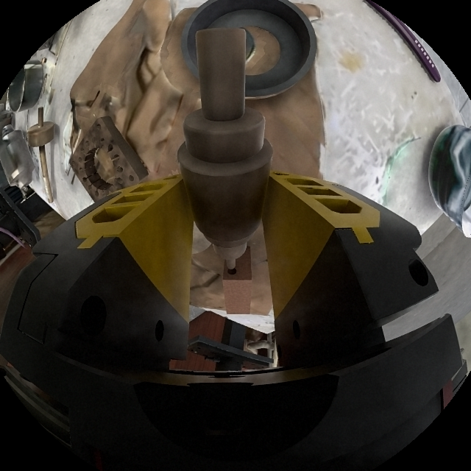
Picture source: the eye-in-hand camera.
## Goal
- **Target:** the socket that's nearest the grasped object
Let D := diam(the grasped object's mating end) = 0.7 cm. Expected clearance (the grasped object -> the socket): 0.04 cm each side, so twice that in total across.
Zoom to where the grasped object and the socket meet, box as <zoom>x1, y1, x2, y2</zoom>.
<zoom>180, 200, 280, 300</zoom>
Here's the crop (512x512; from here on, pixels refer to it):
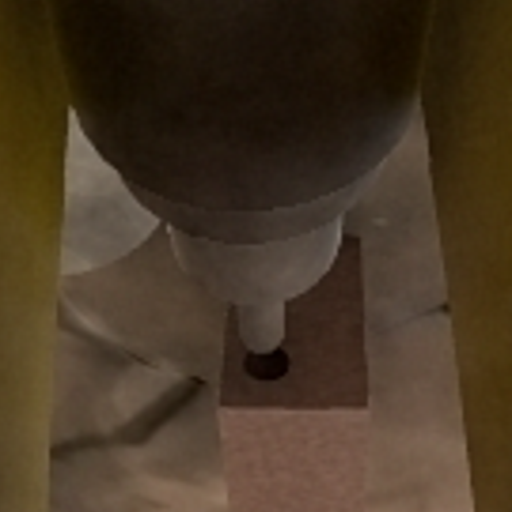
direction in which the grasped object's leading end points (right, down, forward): [0.00, 0.55, 0.84]
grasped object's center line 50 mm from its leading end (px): [251, 153]
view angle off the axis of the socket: 42 degrees
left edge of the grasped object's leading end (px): [239, 335]
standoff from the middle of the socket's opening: 5.2 mm

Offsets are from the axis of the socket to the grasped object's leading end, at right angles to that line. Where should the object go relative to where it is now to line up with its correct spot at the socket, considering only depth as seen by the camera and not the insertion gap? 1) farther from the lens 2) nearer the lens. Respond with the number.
2

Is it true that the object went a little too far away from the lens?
Yes
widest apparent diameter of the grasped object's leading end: 44 px
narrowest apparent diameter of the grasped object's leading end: 40 px
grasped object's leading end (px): [262, 334]
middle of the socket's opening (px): [266, 363]
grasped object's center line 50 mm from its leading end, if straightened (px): [247, 55]

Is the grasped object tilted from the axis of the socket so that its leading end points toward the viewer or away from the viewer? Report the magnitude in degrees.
away, 20 degrees

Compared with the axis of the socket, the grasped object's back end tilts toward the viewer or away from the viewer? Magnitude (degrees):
toward, 20 degrees
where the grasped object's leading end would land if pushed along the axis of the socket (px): [263, 356]
